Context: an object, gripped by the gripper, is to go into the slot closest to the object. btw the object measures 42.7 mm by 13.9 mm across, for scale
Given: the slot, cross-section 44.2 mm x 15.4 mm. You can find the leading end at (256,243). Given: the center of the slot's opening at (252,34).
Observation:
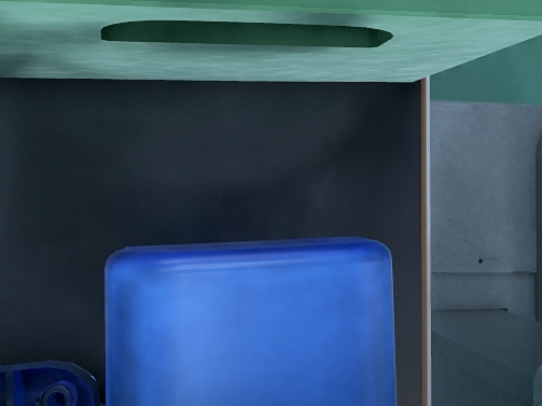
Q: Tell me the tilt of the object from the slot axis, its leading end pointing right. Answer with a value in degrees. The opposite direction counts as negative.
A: -0.4
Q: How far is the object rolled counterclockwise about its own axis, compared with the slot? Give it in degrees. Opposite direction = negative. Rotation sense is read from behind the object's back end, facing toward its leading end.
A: -4.2
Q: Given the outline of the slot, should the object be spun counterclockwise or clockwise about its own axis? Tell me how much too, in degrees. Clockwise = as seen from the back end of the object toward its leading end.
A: Counterclockwise, 4.2 deg
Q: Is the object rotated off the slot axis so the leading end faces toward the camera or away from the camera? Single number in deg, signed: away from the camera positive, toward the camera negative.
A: 0.3
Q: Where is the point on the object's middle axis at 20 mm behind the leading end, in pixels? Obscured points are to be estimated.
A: (260,382)
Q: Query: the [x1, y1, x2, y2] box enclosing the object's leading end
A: [109, 235, 386, 251]
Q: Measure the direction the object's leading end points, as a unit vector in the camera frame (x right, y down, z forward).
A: [-0.03, -1.00, 0.06]
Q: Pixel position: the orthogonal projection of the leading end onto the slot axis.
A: (256,243)
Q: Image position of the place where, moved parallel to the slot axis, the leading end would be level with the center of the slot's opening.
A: (253,34)
